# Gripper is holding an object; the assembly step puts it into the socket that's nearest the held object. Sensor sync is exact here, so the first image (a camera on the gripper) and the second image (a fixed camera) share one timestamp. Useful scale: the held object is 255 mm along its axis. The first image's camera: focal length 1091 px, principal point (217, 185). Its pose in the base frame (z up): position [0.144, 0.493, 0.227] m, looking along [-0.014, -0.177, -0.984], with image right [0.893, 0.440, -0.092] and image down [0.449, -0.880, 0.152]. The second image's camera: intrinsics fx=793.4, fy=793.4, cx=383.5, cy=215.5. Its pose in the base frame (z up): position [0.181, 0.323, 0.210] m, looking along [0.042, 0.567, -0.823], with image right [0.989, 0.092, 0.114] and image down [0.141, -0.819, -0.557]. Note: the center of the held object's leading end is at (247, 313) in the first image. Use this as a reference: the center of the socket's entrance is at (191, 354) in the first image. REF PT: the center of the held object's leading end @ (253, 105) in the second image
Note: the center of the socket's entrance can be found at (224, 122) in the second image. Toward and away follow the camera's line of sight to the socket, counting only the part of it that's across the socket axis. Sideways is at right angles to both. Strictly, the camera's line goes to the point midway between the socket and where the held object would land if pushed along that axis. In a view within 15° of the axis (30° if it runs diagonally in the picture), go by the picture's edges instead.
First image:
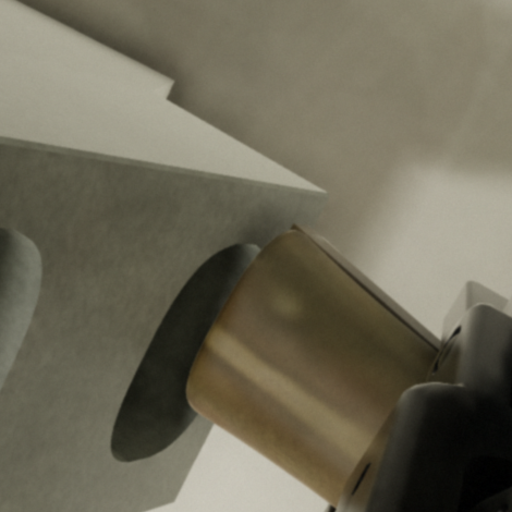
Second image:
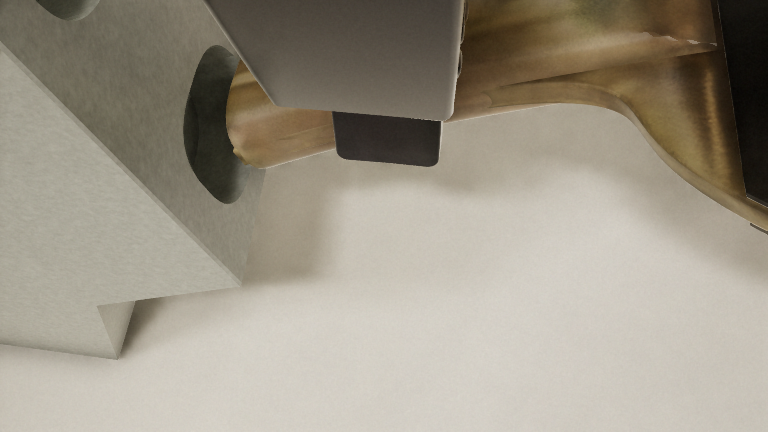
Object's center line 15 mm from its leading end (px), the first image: (321, 371)
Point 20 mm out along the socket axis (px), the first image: (295, 428)
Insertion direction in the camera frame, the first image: [-0.75, -0.46, 0.48]
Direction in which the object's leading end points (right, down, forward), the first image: [-0.70, -0.50, 0.50]
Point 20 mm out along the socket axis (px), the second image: (302, 105)
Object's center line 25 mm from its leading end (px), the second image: (346, 85)
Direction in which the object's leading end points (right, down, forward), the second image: [-0.91, 0.12, 0.41]
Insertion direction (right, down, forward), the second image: [-0.93, 0.15, 0.34]
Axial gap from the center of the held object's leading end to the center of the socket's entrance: 3.2 mm
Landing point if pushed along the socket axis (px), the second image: (241, 107)
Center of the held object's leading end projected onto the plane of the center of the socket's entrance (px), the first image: (232, 303)
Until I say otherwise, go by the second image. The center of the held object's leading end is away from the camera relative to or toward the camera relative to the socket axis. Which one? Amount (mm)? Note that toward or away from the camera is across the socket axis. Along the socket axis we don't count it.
Away, 9.6 mm
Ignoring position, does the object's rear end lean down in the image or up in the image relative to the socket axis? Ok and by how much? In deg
0 deg
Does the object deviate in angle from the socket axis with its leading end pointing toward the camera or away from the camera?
Away
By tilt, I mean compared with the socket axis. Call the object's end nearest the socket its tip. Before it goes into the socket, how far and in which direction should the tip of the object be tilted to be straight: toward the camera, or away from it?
4° toward the camera
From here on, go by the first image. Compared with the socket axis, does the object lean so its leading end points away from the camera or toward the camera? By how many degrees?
Away, 1 deg
